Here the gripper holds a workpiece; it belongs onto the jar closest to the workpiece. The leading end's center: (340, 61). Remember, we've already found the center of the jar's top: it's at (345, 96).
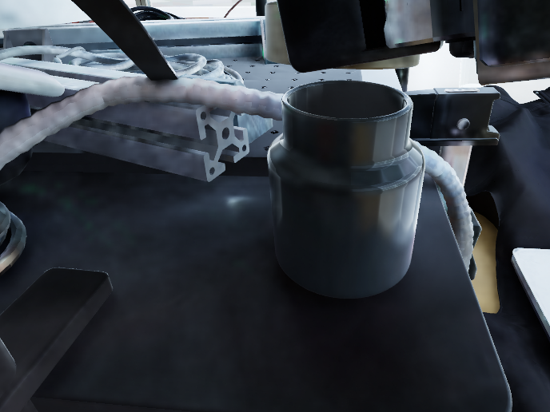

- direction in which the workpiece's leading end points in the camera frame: [-0.02, 0.92, 0.39]
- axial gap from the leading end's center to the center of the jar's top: 13.3 mm
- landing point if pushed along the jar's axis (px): (339, 101)
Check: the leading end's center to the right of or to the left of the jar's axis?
left
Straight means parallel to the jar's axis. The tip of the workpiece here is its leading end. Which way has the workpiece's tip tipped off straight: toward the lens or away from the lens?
Toward the lens, by 8°.
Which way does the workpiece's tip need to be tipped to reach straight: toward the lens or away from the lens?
Away from the lens, by 8°.
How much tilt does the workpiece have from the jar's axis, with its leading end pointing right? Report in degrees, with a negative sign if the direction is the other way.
-2
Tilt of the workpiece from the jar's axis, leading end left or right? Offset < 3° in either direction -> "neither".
neither
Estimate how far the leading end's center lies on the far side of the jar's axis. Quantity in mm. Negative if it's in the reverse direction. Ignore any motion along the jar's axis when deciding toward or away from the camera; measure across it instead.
-5.3
